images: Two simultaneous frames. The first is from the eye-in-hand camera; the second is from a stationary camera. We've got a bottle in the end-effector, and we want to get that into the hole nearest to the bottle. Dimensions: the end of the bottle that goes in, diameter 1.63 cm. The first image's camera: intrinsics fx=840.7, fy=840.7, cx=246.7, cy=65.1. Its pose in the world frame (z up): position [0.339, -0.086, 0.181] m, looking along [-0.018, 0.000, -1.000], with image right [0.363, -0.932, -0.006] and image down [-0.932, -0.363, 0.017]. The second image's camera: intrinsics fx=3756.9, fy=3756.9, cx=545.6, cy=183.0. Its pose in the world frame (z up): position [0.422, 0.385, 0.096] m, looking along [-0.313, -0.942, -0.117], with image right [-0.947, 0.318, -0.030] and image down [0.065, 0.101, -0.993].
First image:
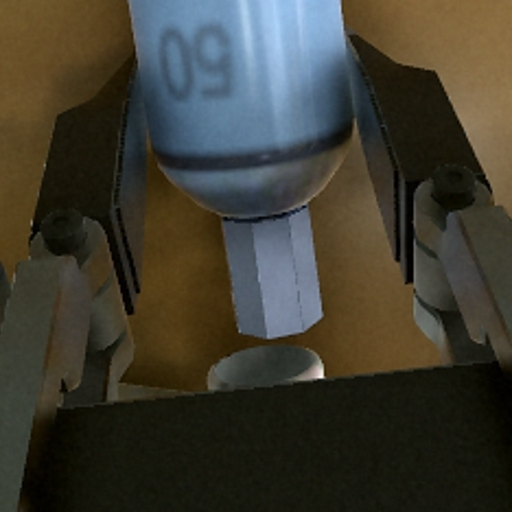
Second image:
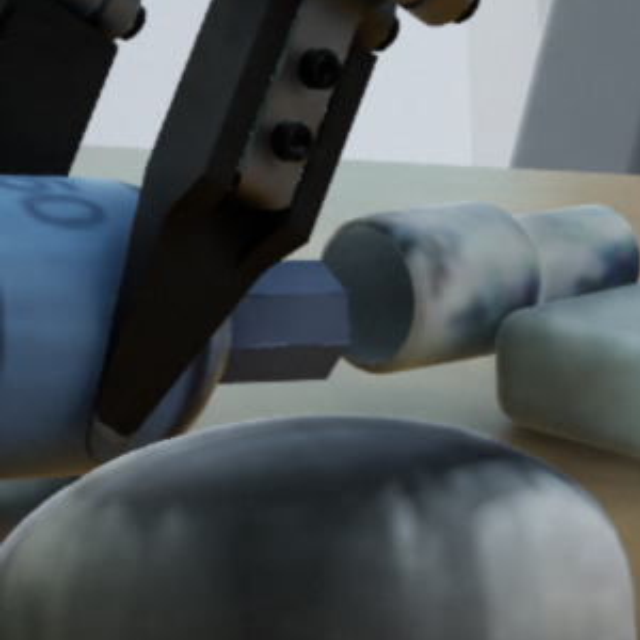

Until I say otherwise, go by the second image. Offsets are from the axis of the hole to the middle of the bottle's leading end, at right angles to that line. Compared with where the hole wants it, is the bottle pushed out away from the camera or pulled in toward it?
Pushed out

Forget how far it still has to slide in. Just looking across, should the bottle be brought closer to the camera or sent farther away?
closer

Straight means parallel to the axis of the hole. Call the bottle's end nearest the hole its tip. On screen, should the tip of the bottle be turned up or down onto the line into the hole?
up

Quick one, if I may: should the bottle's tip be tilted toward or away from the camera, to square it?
Toward

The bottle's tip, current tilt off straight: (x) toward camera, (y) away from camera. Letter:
y
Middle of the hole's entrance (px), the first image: [264, 364]
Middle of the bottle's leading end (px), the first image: [278, 317]
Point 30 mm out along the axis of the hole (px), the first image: [243, 209]
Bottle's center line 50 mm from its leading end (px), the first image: [243, 65]
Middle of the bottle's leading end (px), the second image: [306, 321]
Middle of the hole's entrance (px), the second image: [365, 295]
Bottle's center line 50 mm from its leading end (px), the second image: [24, 327]
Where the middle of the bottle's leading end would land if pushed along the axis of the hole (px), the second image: [346, 314]
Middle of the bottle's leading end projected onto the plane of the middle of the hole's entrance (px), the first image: [283, 355]
